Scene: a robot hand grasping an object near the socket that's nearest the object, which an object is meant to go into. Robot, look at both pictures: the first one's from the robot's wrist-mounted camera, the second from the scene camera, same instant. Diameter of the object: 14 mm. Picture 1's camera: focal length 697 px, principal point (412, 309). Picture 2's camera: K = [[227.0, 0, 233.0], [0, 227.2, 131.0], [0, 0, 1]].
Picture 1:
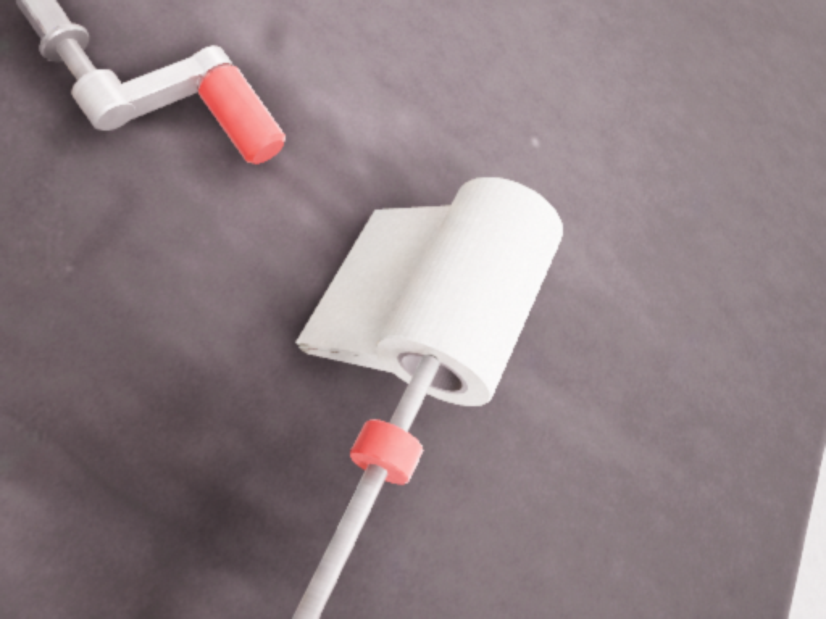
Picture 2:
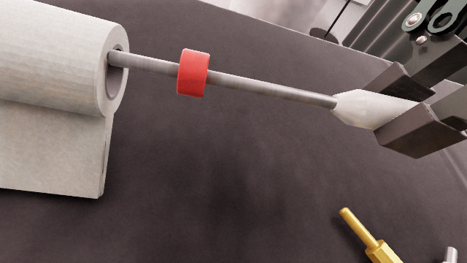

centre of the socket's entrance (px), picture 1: (432, 373)
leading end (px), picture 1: (432, 357)
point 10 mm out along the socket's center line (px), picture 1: (415, 408)
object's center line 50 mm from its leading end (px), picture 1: (332, 562)
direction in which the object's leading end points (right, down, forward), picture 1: [0.41, -0.79, 0.46]
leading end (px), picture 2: (108, 56)
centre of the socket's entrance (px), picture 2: (115, 73)
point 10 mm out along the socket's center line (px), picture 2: (146, 80)
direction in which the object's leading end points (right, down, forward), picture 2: [-0.97, -0.16, -0.17]
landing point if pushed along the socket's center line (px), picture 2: (107, 56)
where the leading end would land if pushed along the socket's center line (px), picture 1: (433, 356)

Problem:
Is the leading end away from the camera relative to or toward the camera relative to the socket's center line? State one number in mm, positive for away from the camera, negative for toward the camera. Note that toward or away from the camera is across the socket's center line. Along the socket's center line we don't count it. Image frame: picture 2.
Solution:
-9.6

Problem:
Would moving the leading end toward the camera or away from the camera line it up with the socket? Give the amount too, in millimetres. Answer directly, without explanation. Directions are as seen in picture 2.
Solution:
away, 9.6 mm

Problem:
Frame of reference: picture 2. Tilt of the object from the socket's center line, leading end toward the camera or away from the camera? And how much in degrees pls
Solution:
away, 2°

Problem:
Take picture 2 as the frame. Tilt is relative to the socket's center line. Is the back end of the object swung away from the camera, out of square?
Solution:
No

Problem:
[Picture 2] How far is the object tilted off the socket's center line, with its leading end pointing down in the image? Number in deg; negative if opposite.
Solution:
2

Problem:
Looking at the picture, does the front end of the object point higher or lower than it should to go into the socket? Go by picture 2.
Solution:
lower

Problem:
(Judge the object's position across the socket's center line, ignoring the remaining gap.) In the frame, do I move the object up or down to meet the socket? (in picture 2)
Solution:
down

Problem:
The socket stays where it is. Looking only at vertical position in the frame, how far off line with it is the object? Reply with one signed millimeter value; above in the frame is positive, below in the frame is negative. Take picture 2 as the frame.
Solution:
+4.5 mm
